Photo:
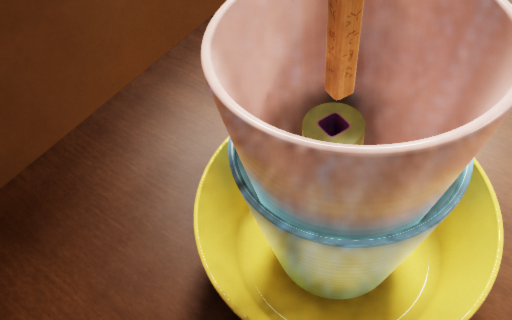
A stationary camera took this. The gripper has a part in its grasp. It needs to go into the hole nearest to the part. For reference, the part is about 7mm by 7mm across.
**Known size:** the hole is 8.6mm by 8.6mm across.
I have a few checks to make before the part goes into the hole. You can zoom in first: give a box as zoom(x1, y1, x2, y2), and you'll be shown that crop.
zoom(230, 0, 430, 200)
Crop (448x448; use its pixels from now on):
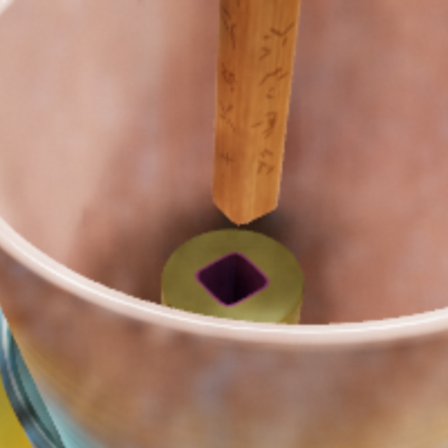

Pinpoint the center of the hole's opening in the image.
(231, 278)

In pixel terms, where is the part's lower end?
(244, 204)

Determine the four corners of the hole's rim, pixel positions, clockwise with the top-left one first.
(193, 274), (236, 250), (271, 282), (226, 308)

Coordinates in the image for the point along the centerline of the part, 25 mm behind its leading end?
(256, 40)

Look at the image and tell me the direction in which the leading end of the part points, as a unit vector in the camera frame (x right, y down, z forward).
[0.12, 0.60, 0.79]

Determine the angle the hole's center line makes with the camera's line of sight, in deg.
42°

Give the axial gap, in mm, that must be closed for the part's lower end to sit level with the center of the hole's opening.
20.3 mm

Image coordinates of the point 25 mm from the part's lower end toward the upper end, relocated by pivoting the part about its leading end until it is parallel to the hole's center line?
(255, 40)

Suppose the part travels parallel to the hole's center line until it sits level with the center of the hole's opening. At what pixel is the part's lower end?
(237, 301)

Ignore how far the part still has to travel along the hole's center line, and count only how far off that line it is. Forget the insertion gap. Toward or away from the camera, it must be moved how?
Away from the camera

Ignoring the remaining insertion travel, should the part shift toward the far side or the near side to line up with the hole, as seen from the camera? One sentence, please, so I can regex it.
It should shift toward the far side.

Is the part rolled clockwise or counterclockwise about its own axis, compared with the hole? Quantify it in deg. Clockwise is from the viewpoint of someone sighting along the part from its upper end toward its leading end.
clockwise, 5°
